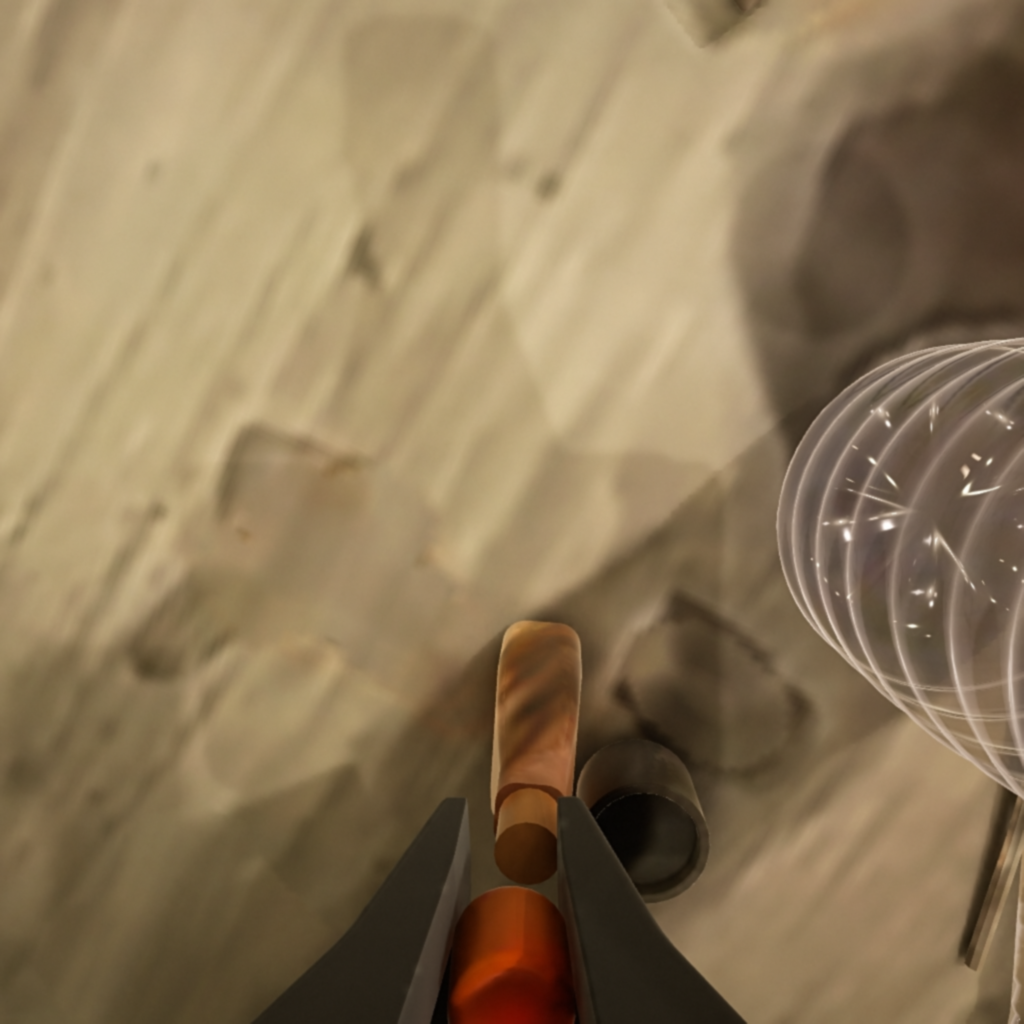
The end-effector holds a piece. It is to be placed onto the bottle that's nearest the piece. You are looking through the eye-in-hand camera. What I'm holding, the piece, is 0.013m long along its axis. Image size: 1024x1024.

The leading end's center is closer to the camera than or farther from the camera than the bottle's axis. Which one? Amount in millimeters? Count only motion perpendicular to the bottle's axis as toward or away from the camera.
Closer, 4 mm
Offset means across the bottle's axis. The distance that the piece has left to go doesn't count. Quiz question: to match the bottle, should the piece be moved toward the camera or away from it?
Away from it
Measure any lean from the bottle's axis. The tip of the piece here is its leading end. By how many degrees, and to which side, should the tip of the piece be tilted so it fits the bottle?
3° to the right
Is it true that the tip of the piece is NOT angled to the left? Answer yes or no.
no
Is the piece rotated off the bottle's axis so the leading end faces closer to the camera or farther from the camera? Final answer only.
Farther
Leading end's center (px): [511, 937]
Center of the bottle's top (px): [527, 853]
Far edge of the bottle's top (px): [525, 885]
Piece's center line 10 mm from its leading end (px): [511, 997]
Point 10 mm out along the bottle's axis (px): [524, 900]
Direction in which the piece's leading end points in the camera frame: [0.00, -0.04, 1.00]
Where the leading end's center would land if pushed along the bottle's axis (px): [520, 825]
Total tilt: 8 deg
